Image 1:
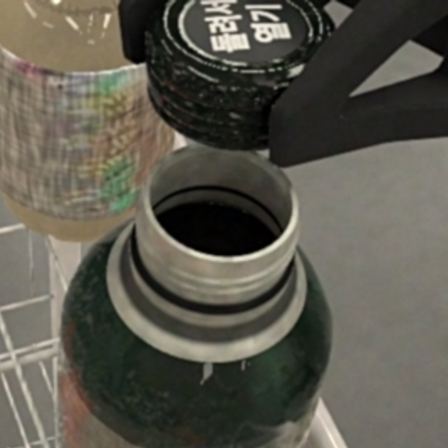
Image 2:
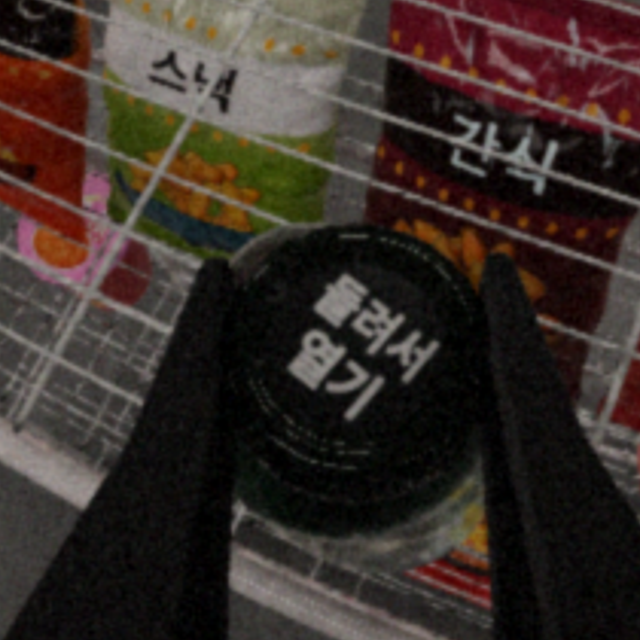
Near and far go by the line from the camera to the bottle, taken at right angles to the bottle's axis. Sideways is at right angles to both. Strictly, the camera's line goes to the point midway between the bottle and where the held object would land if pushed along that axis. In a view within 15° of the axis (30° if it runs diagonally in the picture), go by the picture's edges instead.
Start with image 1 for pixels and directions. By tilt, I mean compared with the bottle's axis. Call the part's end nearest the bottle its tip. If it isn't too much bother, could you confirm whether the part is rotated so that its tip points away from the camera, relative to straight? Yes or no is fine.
No
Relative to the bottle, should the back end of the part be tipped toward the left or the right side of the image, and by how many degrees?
Toward the right side, 6 degrees
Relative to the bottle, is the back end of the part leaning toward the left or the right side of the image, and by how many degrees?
Toward the left side, 6 degrees
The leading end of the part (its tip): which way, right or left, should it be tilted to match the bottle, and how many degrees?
Left, 6°
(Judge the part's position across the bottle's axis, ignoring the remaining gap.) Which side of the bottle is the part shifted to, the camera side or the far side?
The far side, 18.9 mm.
